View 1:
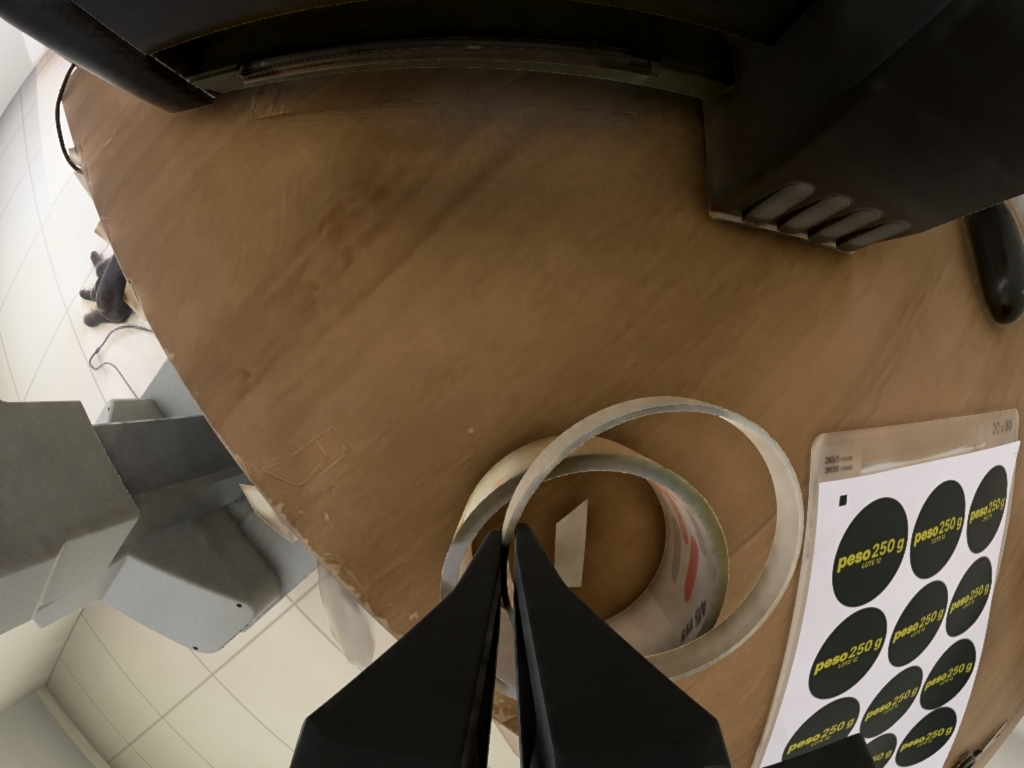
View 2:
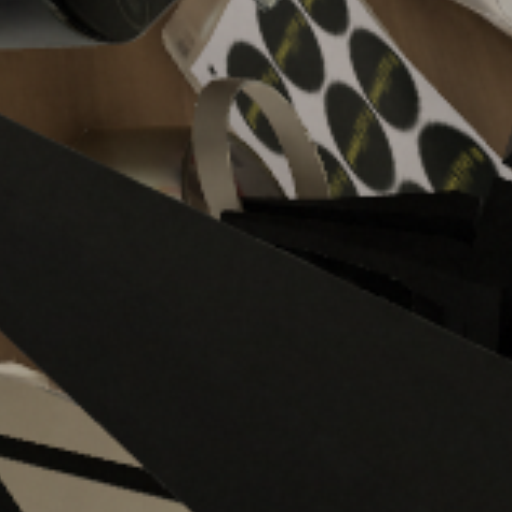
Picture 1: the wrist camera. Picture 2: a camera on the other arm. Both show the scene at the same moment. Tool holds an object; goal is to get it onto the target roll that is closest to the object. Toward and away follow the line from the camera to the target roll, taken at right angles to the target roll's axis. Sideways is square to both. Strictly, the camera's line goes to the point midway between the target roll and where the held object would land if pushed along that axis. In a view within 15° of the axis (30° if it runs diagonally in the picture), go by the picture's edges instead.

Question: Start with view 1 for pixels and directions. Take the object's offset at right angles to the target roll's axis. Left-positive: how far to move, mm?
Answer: 22.8 mm
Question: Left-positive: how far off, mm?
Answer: -22.8 mm
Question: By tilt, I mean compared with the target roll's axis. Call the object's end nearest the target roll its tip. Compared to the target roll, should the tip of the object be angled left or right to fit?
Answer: Left.
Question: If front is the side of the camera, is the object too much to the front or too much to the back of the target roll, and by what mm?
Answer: Too much to the front, 7.7 mm.
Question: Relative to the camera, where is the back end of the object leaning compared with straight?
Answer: Away from the camera
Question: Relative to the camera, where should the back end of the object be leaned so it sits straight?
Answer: Toward the camera
